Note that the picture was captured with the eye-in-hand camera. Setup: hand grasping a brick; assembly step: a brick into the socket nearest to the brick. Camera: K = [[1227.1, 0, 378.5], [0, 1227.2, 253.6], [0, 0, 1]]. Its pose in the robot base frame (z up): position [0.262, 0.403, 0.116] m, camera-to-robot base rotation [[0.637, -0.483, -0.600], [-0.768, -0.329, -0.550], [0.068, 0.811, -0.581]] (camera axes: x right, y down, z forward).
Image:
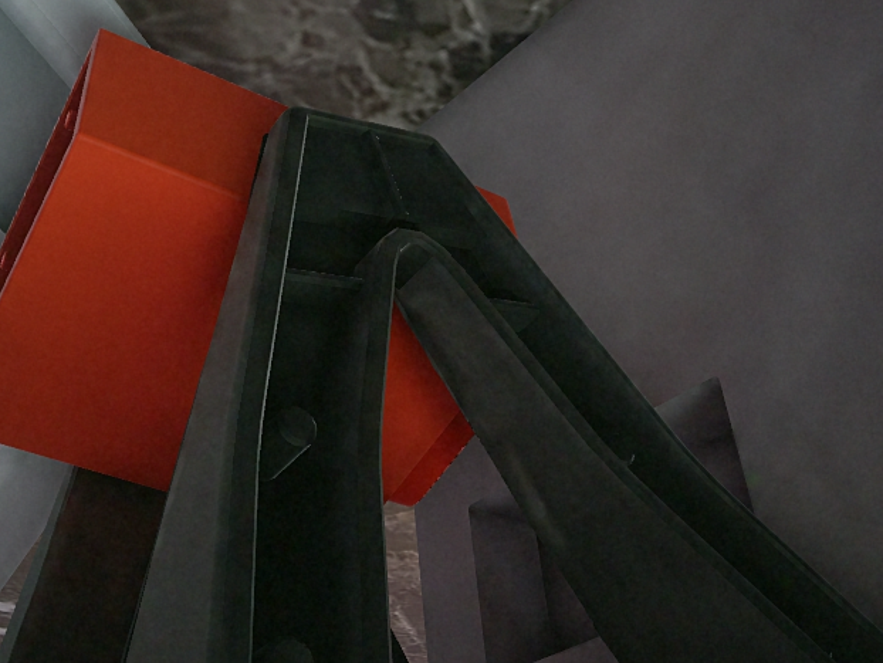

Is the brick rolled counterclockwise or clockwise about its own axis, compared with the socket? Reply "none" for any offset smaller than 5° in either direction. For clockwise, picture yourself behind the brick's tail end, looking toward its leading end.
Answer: Counterclockwise
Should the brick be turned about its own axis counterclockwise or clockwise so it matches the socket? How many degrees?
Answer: Clockwise, 14°
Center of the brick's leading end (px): [472, 390]
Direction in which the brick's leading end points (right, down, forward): [0.87, 0.34, 0.35]
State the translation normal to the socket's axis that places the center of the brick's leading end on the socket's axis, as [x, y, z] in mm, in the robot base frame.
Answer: [-5.4, 0.0, 7.4]
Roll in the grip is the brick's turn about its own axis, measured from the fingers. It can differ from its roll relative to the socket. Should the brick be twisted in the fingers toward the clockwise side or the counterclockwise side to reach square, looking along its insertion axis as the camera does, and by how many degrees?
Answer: the clockwise side, 14 degrees
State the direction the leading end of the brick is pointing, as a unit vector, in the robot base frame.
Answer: [0.18, -0.97, 0.13]
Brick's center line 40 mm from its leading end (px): [54, 243]
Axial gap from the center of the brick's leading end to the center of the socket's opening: 21.6 mm
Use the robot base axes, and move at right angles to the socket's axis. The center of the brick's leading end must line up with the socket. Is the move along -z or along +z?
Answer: +z
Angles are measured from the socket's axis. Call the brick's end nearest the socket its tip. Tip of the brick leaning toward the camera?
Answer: Yes
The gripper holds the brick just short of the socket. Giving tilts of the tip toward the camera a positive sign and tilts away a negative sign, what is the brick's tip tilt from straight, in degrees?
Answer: +13°
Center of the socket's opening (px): [598, 533]
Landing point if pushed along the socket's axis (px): [625, 447]
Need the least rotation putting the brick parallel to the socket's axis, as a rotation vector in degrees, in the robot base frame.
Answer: [7, 0, -11]
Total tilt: 13°
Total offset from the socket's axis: 9.1 mm
